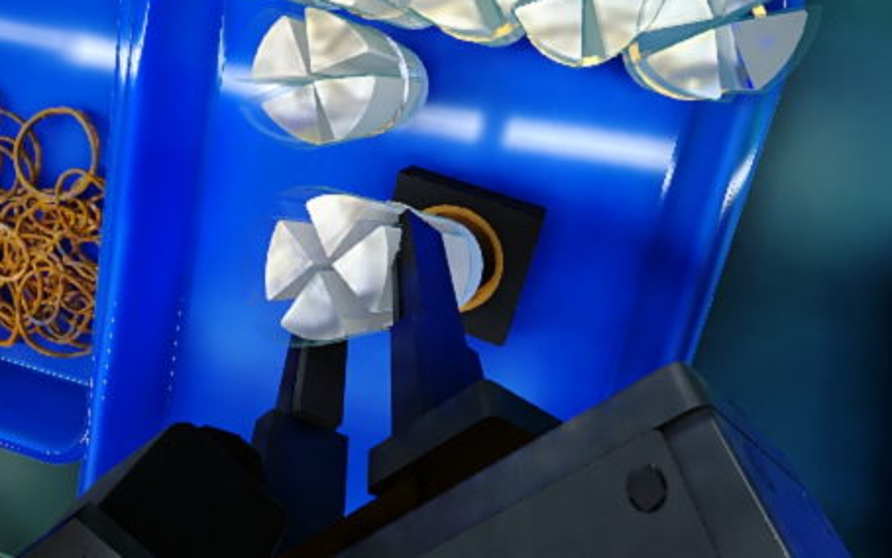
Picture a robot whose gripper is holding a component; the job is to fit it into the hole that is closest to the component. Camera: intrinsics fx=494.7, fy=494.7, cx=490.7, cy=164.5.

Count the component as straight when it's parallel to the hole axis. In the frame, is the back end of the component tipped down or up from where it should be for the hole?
up
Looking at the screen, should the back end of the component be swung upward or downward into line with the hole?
downward
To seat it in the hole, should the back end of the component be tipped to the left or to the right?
right
